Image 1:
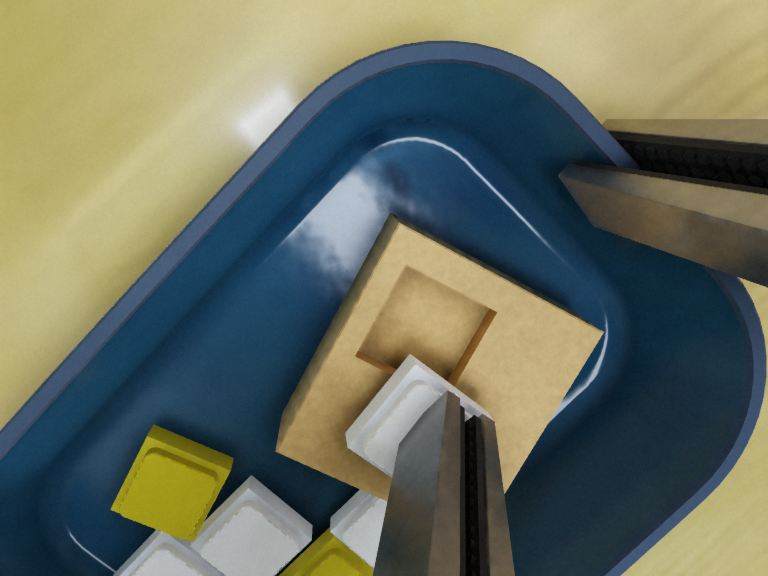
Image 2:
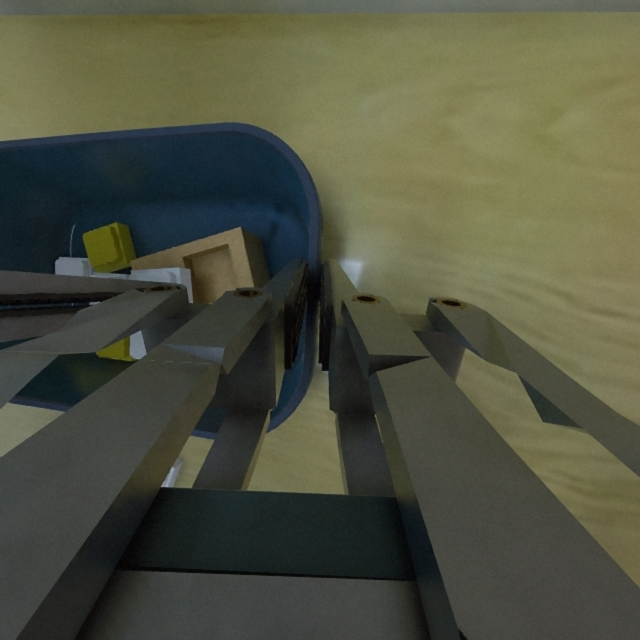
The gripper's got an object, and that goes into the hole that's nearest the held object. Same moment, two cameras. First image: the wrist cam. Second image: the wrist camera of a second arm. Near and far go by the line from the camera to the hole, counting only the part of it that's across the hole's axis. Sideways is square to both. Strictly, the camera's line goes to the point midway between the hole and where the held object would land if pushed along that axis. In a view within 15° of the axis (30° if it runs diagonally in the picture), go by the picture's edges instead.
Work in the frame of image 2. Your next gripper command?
Roll the object 10° counterclockwise, as seen from its back end. Move the object 15 mm up in the image and 20 mm towards the camera. Then guide it straight in.
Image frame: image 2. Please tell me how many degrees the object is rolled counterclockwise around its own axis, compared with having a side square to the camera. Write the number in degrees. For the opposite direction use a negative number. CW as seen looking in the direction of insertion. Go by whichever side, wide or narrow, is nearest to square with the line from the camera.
2
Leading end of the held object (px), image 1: (416, 421)
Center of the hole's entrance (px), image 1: (426, 334)
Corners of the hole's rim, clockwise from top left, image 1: (405, 264), (497, 312), (445, 400), (354, 356)
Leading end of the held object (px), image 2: (169, 296)
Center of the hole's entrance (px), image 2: (210, 276)
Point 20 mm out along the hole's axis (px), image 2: (188, 272)
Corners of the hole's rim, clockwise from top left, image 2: (182, 256), (228, 243), (240, 295), (194, 307)
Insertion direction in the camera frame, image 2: [0.19, -0.07, 0.98]
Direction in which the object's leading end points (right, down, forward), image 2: [0.16, -0.10, 0.98]
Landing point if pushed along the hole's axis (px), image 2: (181, 296)
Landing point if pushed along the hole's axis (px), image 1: (412, 408)
